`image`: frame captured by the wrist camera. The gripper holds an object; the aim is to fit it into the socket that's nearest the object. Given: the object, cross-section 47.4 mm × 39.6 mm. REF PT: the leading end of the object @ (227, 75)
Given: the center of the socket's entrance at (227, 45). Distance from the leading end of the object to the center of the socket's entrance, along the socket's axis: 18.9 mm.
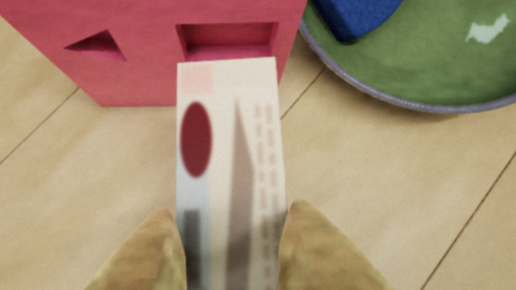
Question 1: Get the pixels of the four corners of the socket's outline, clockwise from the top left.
(174, 24), (279, 21), (270, 62), (185, 63)
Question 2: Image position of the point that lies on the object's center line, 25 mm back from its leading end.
(229, 120)
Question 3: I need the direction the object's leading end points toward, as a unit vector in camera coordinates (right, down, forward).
[-0.02, -0.96, 0.29]
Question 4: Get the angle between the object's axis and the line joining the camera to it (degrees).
67 degrees
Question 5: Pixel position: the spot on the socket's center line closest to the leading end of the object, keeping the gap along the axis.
(227, 76)
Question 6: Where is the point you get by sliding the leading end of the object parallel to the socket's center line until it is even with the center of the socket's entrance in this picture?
(227, 43)
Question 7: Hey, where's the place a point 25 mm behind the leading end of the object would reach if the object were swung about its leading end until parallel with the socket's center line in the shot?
(228, 120)
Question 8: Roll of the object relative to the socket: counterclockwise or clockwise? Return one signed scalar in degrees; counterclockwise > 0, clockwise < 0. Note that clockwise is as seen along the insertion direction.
3
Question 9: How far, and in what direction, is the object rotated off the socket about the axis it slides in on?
3 degrees counterclockwise
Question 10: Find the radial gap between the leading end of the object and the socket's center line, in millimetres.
2.0 mm
